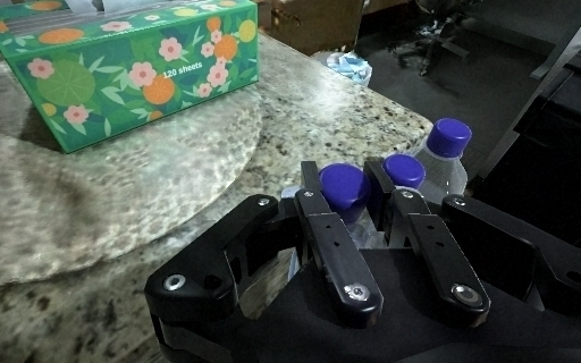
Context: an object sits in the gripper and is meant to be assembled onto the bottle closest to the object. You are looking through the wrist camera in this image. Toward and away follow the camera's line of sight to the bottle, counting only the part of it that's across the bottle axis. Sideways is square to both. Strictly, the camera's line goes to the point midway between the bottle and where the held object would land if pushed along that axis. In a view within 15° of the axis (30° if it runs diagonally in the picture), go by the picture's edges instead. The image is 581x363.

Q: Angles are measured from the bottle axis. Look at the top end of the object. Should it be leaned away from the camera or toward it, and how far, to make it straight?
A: Away from the camera, 3.4 degrees

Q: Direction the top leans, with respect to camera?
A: Toward the camera.

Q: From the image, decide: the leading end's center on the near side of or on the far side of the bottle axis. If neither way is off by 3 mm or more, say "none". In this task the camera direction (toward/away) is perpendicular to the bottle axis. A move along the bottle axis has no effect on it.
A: far side

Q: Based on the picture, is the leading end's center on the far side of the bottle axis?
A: yes

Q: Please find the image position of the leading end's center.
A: x=337, y=204

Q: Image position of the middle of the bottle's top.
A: x=351, y=236

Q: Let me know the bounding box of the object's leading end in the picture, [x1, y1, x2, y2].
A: [311, 184, 363, 226]

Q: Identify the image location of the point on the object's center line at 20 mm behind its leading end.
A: x=344, y=181

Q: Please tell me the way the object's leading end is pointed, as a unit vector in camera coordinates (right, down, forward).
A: [-0.05, 0.64, 0.77]

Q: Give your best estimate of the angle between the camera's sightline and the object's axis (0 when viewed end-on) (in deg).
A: 37.2 degrees

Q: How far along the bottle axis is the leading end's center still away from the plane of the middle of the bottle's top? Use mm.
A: 11.9 mm

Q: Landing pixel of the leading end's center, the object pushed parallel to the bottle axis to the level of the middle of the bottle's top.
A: x=334, y=217

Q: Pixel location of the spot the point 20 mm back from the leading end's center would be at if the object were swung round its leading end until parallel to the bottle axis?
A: x=344, y=179
